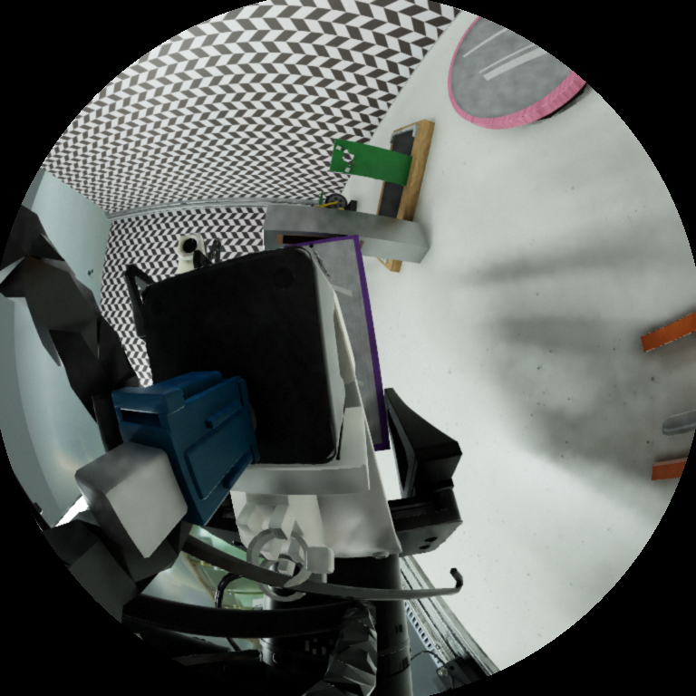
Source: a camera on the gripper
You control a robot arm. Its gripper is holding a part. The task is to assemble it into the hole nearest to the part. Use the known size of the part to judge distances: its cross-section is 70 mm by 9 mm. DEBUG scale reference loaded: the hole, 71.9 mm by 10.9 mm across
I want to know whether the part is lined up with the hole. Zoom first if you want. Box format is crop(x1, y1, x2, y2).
crop(250, 200, 390, 340)
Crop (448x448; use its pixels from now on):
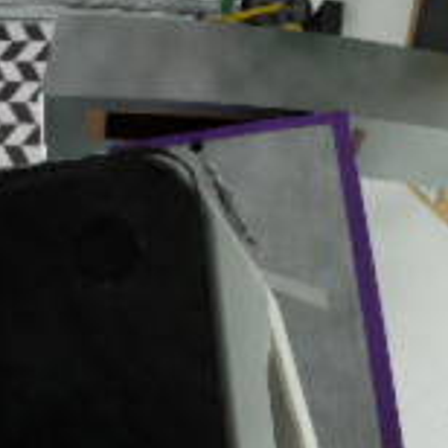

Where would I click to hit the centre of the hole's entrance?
[226, 131]

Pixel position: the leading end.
[226, 135]

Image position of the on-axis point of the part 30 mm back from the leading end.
[232, 216]

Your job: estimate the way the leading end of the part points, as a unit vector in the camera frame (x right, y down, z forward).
[-0.11, -0.95, 0.30]

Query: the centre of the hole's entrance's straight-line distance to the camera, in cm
24.0 cm

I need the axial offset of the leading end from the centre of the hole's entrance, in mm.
4.2 mm

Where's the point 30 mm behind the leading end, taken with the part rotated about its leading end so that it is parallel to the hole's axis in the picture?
[230, 210]

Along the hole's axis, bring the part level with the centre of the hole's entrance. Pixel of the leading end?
[226, 126]

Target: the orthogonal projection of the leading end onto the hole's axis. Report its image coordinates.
[227, 141]

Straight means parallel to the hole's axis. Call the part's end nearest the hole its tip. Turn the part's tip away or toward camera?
away

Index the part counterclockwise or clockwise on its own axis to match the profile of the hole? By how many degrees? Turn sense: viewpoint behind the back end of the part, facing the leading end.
Clockwise, 18°

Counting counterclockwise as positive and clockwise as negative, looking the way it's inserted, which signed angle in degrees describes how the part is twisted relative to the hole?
18°

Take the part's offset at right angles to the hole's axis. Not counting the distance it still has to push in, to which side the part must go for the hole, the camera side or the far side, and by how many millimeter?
To the far side, 2.2 mm.

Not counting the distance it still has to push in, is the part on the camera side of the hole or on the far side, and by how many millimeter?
On the camera side, 2.2 mm.

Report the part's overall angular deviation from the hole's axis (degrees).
5°
